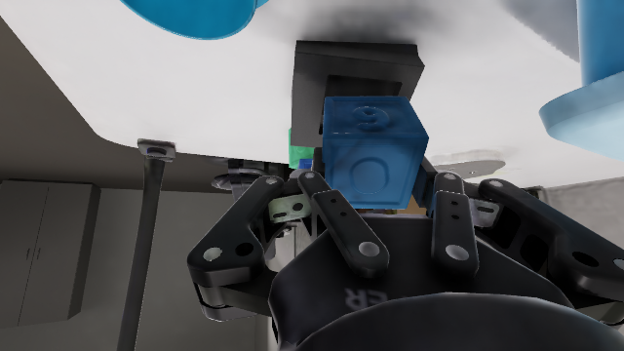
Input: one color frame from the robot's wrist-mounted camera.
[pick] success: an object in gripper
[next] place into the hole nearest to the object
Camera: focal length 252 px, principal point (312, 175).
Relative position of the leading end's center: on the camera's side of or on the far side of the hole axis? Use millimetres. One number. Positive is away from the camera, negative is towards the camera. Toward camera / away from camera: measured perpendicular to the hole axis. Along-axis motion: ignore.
-0.2
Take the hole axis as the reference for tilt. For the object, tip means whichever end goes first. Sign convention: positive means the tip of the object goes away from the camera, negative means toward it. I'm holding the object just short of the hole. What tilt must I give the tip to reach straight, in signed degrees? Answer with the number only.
-8
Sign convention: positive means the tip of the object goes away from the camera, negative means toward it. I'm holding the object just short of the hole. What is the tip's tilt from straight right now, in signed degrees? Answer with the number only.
8
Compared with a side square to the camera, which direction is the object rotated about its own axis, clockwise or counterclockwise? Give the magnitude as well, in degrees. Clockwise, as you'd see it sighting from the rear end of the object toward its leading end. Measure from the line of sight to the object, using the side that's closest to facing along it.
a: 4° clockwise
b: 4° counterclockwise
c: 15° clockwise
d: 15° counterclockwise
c
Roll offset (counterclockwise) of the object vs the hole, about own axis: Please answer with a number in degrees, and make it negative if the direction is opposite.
8
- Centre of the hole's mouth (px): (356, 110)
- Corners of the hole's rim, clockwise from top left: (327, 73), (403, 82), (380, 140), (318, 134)
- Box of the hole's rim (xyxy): [318, 73, 403, 140]
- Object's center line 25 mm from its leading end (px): (364, 149)
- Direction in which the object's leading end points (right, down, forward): [0.06, -0.64, 0.77]
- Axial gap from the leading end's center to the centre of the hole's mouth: 27.0 mm
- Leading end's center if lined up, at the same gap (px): (360, 131)
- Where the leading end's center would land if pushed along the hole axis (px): (357, 110)
